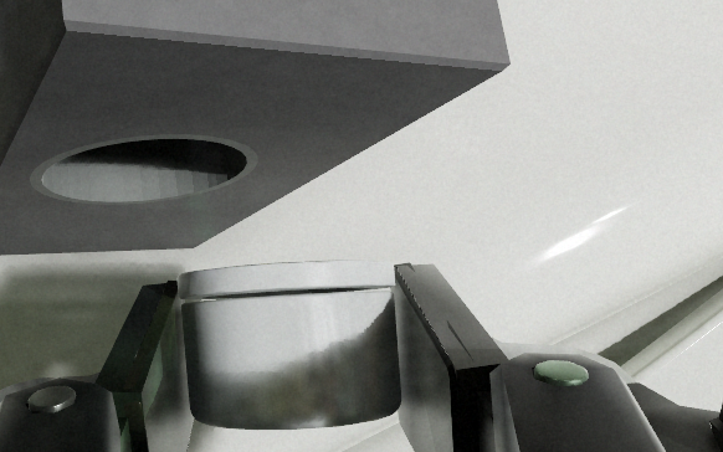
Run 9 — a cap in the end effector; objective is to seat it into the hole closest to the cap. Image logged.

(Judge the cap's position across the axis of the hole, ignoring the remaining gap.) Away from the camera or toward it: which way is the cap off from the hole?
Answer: toward

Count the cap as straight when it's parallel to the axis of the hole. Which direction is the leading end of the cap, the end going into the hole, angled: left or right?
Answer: right

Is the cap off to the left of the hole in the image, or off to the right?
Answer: It's off to the right.

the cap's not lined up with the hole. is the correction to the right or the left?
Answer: to the left

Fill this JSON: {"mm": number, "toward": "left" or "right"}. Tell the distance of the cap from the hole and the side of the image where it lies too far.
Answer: {"mm": 18.8, "toward": "right"}

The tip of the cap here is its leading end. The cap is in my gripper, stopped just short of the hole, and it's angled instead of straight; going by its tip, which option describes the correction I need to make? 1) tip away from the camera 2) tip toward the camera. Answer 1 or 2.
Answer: 1
